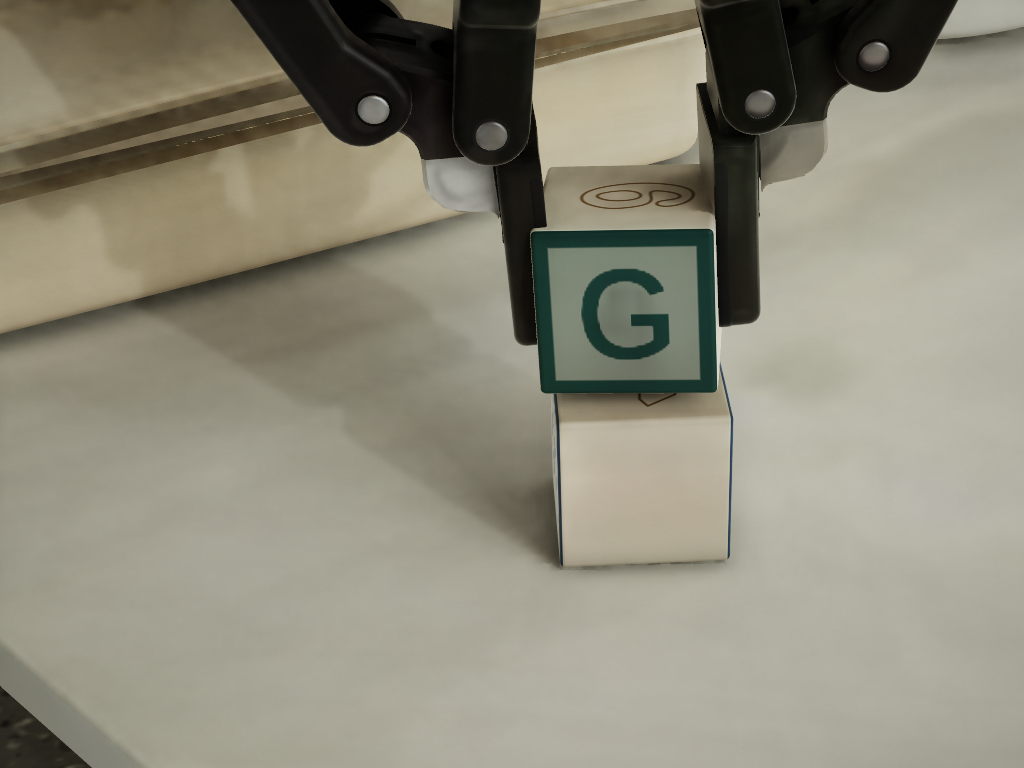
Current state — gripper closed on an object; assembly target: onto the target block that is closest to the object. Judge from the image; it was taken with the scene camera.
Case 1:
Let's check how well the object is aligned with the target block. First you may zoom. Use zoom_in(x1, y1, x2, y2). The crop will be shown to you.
zoom_in(390, 90, 790, 490)
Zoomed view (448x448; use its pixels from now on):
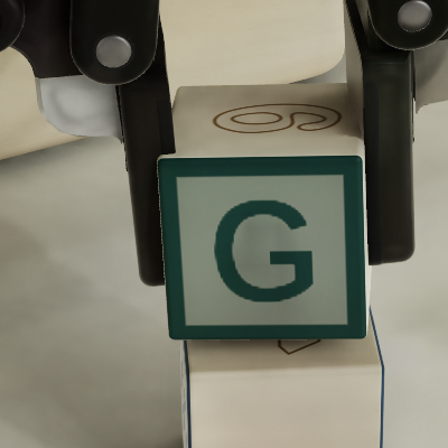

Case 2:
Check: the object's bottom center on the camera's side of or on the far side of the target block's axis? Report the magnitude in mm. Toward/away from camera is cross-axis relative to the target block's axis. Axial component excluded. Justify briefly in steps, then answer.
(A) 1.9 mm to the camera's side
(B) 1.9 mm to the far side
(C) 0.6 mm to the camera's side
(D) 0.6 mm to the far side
Bottom at (273, 297), target block at (277, 319)
Gap along the axis ≈ 2.9 mm
Pushed straight on, it lands at (273, 313)
Its miss has a component of 6.1 px away from the camera
Scale that way ≈ 3.27 px/mm
Offset = 6.1 / 3.27 = 1.9 mm
=> B

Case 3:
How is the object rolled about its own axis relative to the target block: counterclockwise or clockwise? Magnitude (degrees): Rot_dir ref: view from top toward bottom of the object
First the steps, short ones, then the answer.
Across its bottom, its midline runs from (177, 298) to (370, 297)
Matched to the target block, that would run from (177, 304) to (369, 290)
So it's rolled about 8° clockwise
=> Clockwise, 8°

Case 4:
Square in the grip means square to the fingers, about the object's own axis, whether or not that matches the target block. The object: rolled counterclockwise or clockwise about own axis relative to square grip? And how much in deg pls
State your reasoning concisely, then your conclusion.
Across its bottom, its midline runs from (177, 298) to (370, 297)
Square in the fingers, that would run from (177, 304) to (369, 291)
So it's rolled about 8° clockwise
=> Clockwise, 8°

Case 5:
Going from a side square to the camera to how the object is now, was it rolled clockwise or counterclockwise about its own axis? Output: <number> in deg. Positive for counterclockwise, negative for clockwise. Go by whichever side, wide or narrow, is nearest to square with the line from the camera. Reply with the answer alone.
-5

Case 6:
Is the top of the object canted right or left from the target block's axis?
Left

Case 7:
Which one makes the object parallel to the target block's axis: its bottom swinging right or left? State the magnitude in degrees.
Left, 2°

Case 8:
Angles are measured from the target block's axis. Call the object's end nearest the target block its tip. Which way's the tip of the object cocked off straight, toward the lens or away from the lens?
Toward

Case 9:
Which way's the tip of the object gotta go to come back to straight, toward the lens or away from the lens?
Away

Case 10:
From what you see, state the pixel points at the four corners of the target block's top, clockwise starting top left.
(176, 276), (364, 268), (386, 366), (185, 375)

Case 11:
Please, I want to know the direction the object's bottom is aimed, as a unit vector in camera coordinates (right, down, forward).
[0.07, 0.89, 0.45]

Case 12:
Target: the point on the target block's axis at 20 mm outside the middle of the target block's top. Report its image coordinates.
(277, 206)

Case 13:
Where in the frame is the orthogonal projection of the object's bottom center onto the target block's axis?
(277, 303)

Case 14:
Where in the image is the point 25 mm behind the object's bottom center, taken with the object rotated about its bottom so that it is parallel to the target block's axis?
(273, 153)
